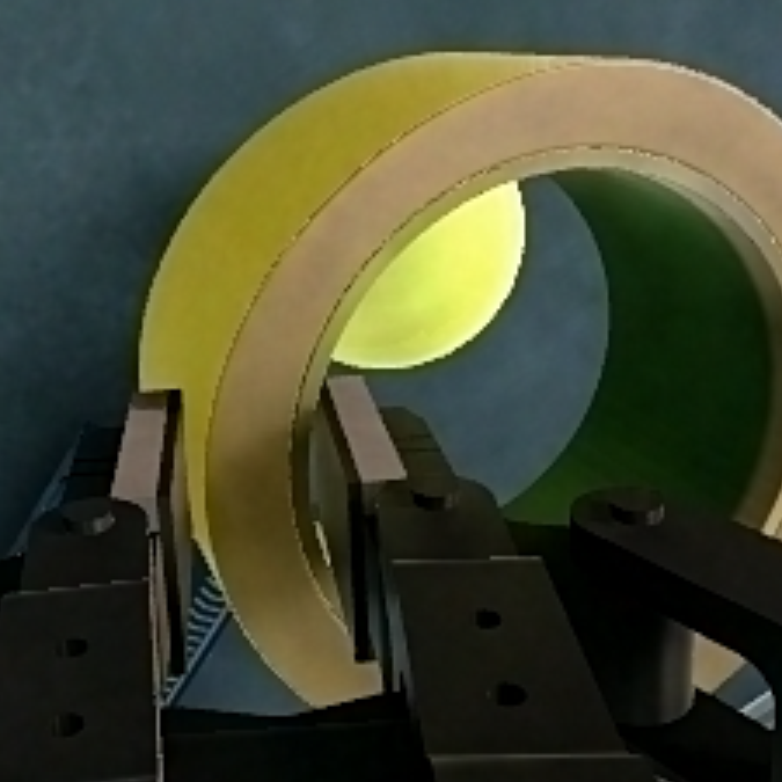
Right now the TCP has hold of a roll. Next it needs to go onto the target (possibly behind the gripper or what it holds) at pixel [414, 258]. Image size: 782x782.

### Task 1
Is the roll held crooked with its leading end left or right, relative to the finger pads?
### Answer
Left
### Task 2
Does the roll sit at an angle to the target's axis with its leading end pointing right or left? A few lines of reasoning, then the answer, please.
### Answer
Leading end at (422, 342)
30 mm back along its center line: (502, 393)
If it were straight, that would be at (471, 395)
The difference has a component of 31.3 px right
At about 6.31 px/mm, that's 31.3 / 6.31 = 5.0 mm
Its rear end leans asin(5.0 / 30) = 10° that way, so its leading end points left
Final answer: Left
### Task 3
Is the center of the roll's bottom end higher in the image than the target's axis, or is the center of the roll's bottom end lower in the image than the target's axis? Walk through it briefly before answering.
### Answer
Leading end at (422, 342), target at (414, 258)
Gap along the axis ≈ 31.2 mm
Pushed straight on, it lands at (385, 300)
Its miss has a component of 41.6 px toward the bottom of the picture
Scale that way ≈ 4.68 px/mm
Offset = 41.6 / 4.68 = 8.9 mm
Final answer: Lower
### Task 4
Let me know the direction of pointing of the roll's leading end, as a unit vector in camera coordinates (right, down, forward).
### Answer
[-0.24, -0.20, 0.95]
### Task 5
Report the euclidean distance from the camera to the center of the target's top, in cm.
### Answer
23.3 cm
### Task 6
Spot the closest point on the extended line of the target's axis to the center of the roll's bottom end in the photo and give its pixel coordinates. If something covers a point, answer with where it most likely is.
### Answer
(456, 293)
